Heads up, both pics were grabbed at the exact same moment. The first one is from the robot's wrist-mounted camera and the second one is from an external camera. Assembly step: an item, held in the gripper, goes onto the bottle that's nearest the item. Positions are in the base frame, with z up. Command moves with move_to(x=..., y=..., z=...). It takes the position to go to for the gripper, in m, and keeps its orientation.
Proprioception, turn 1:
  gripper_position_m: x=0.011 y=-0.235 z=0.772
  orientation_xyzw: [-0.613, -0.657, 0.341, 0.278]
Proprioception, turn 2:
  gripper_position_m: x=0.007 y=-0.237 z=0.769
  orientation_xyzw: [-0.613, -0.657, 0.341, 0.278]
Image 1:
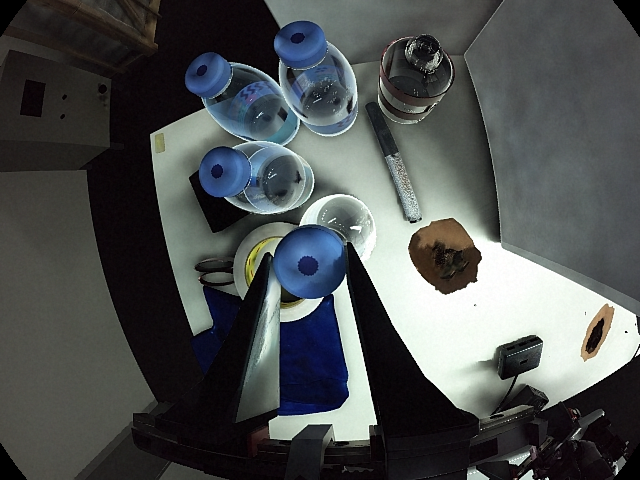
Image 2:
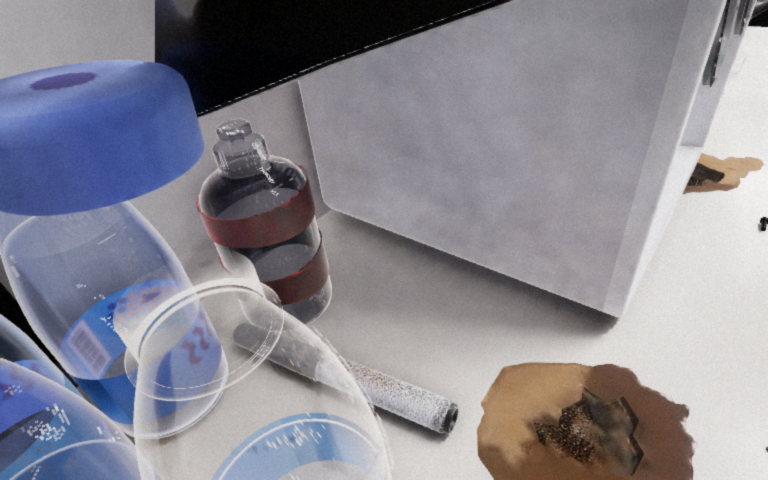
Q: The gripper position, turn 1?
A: x=0.011 y=-0.235 z=0.772
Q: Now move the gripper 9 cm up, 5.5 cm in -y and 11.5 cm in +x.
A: move_to(x=0.122, y=-0.292, z=0.859)
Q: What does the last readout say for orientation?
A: [-0.613, -0.657, 0.341, 0.278]
